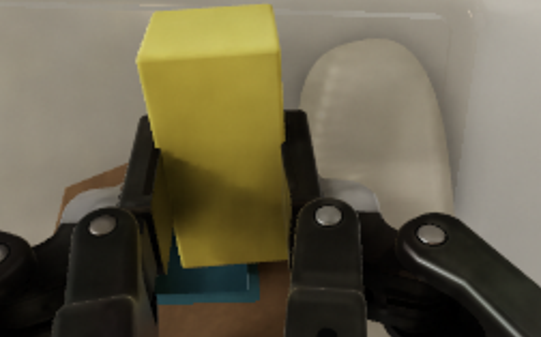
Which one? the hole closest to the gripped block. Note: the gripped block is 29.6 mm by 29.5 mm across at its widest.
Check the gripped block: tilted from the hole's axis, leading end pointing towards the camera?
Yes

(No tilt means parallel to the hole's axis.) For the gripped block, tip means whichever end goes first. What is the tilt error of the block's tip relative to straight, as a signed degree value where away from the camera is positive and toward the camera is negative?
-13°

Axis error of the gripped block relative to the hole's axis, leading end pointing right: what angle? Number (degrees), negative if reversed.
3

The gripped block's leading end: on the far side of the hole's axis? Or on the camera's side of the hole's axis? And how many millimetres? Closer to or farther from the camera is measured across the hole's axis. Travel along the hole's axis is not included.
2.6 mm to the camera's side

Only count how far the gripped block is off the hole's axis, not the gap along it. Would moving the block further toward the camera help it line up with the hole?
No

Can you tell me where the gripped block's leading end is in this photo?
x=236, y=230

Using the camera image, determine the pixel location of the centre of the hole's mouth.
x=189, y=243

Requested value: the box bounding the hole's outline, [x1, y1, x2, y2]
[124, 198, 248, 295]

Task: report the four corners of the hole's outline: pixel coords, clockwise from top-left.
x=137, y=200, x=245, y=198, x=248, y=291, x=124, y=295

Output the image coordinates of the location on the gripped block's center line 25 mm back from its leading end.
x=227, y=159

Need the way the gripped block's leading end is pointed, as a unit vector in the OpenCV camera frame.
[0.05, 0.78, 0.62]

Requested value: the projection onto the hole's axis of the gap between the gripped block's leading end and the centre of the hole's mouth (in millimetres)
7.7

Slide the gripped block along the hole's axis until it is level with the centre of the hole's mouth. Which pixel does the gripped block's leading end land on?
x=237, y=245

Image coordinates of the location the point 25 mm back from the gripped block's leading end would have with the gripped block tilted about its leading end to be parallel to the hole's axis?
x=234, y=173
